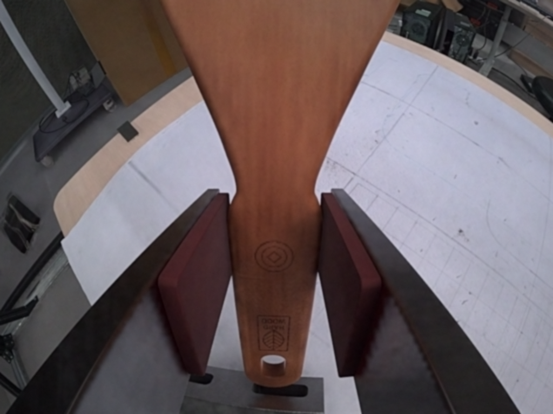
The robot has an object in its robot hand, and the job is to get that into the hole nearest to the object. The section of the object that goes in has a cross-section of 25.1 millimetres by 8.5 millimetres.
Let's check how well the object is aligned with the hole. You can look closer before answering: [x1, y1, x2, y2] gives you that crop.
[110, 114, 410, 414]
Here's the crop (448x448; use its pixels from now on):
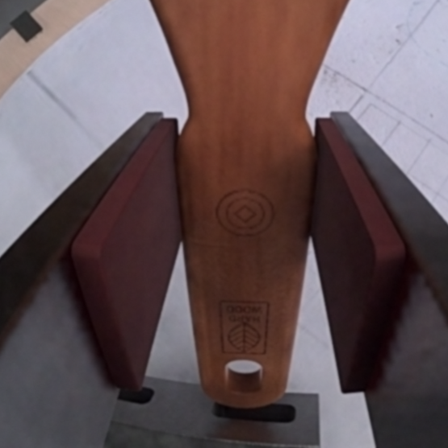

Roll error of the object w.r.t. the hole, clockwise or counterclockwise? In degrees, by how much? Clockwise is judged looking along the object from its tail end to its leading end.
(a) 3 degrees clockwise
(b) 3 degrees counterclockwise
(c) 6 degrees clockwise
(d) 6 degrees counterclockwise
d

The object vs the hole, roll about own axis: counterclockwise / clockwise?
Counterclockwise

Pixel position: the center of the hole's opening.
(253, 411)

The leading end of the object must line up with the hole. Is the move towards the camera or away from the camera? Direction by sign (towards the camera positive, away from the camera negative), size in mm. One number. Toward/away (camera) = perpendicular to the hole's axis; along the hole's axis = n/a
2.3

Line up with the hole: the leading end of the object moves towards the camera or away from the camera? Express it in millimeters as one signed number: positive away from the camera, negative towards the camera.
-2.3

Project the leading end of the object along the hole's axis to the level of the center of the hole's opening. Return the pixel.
(243, 406)

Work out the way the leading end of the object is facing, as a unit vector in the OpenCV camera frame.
[-0.01, 0.90, 0.43]

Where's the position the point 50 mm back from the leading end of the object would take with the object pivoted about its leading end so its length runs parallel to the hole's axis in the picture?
(245, 257)

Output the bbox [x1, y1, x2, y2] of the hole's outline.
[209, 398, 296, 423]

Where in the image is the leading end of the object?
(243, 399)

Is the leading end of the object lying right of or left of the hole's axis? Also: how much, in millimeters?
Left, 3.2 mm

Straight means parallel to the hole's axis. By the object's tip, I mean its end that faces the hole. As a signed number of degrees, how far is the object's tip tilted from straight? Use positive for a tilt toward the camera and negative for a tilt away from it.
-22°

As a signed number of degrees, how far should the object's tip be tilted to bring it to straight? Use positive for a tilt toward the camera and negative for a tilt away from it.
+22°

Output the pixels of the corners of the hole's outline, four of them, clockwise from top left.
(215, 398), (296, 404), (295, 423), (209, 416)

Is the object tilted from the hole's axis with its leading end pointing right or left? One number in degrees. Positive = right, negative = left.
0

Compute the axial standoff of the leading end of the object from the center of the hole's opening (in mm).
3.2 mm
